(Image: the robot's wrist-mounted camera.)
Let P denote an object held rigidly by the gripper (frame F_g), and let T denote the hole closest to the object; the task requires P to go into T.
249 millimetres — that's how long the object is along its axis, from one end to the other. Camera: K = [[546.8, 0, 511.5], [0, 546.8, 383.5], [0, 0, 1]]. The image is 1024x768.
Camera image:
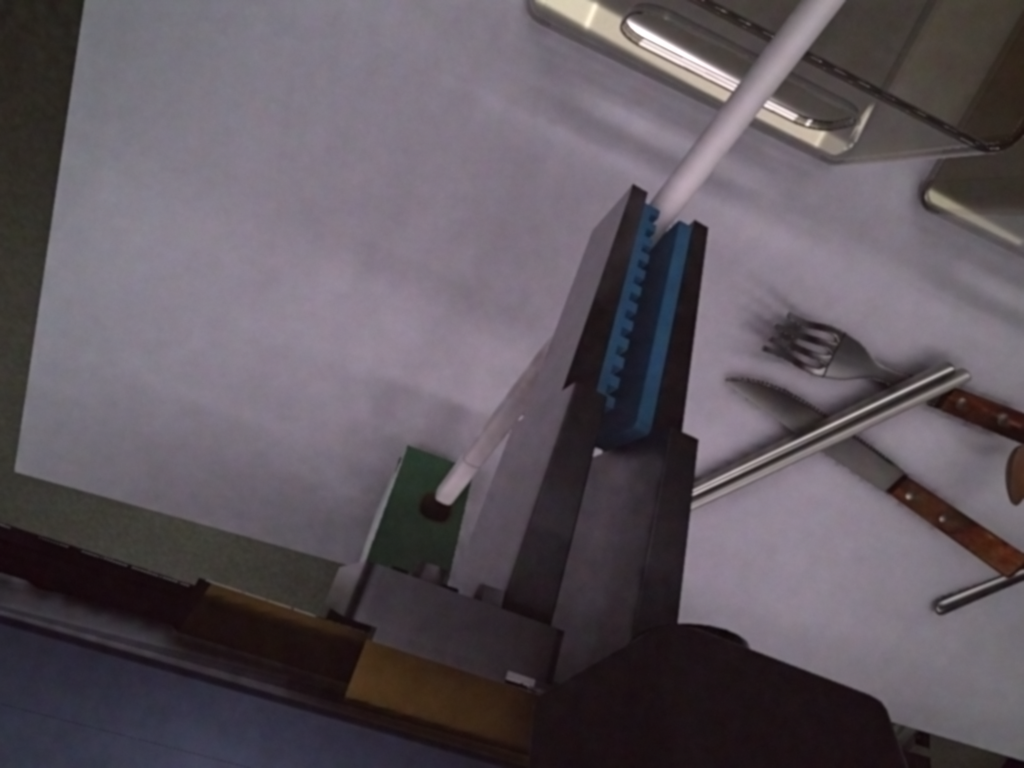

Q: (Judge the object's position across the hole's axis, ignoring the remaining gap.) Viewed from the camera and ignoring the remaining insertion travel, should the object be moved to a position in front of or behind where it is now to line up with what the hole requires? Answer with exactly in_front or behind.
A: behind
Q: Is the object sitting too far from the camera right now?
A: No
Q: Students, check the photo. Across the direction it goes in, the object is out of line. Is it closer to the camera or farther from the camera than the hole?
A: Closer
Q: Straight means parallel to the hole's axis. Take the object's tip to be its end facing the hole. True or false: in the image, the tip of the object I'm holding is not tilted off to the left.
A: False
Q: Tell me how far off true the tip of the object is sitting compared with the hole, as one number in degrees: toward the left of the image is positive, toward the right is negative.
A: 5°
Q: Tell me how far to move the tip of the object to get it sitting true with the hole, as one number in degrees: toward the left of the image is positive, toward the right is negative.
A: -5°
